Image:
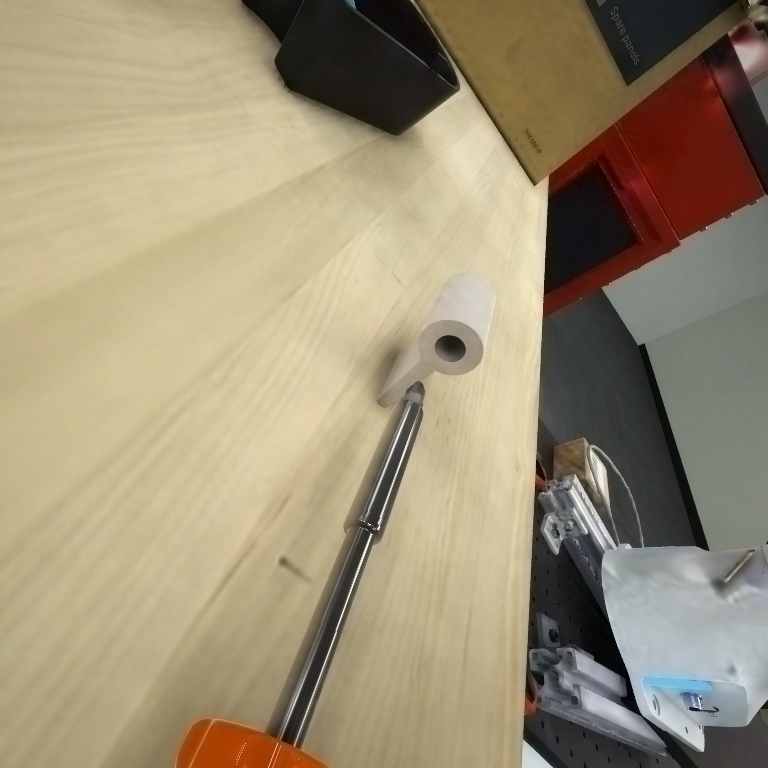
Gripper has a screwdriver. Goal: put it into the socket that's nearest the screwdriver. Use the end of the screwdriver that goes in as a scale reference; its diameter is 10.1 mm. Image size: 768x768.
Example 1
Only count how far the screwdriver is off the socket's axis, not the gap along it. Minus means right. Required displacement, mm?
-6.3 mm
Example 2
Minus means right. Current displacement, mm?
6.3 mm
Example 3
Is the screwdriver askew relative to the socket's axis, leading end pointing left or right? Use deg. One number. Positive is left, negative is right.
0
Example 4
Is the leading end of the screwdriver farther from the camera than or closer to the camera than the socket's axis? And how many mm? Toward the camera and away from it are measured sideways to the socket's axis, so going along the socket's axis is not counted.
0.5 mm closer
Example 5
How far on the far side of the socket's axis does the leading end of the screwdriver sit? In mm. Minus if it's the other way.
-0.5
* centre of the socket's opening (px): (450, 348)
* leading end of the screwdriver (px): (419, 383)
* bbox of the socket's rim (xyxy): [434, 335, 465, 361]
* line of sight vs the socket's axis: 33°
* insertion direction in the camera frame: [0.29, -0.59, 0.75]
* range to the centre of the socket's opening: 17.3 cm
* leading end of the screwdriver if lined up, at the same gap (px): (435, 390)
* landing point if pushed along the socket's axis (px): (435, 342)
